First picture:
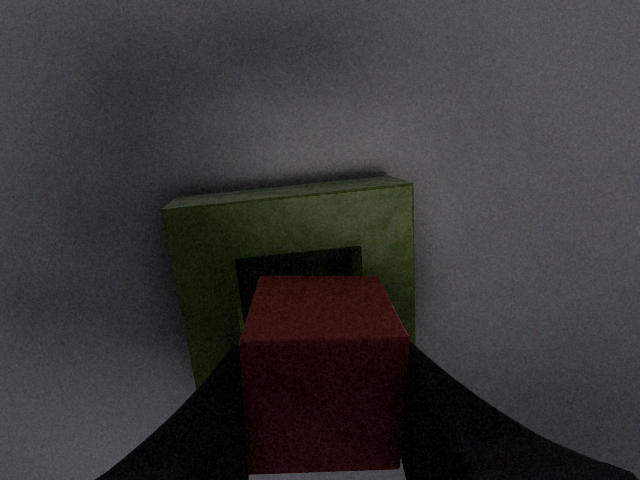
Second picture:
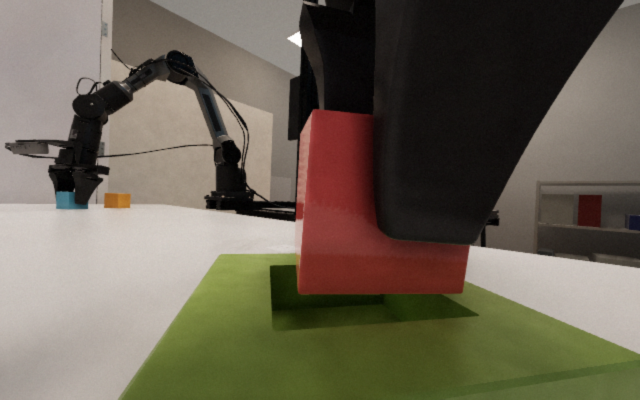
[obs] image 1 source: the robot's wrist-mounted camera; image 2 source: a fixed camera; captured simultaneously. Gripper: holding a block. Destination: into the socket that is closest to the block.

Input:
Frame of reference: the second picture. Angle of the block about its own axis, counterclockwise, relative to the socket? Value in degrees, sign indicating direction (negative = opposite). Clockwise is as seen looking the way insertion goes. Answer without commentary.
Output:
-5

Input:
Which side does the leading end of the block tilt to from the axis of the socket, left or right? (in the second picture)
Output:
Left

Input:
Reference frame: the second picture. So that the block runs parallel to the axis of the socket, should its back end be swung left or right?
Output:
Left

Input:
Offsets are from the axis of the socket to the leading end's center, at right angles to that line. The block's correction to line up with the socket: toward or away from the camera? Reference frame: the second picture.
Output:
Toward

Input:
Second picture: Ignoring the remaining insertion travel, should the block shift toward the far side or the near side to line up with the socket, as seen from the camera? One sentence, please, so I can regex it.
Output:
It should shift toward the near side.

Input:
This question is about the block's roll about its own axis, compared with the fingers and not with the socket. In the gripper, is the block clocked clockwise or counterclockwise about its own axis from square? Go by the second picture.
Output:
Clockwise

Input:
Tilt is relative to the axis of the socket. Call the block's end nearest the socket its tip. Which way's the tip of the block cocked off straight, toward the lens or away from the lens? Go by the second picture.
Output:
Away
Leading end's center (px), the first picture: (319, 328)
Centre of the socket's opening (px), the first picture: (302, 311)
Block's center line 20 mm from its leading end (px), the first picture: (321, 362)
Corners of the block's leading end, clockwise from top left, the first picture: (258, 275), (378, 273), (374, 377), (263, 379)
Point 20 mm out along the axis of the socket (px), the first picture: (310, 340)
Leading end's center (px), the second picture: (360, 262)
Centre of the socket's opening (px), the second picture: (349, 284)
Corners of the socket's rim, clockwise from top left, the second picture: (267, 265), (384, 263), (481, 315), (273, 332)
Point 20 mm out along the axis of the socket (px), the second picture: (352, 215)
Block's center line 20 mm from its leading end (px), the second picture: (365, 198)
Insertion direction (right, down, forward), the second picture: [-0.04, 1.00, 0.01]
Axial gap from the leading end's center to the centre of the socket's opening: 5.1 mm
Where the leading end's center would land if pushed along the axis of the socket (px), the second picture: (359, 279)
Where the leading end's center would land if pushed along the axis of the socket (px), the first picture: (317, 322)

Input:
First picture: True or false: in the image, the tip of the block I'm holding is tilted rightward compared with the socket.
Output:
True
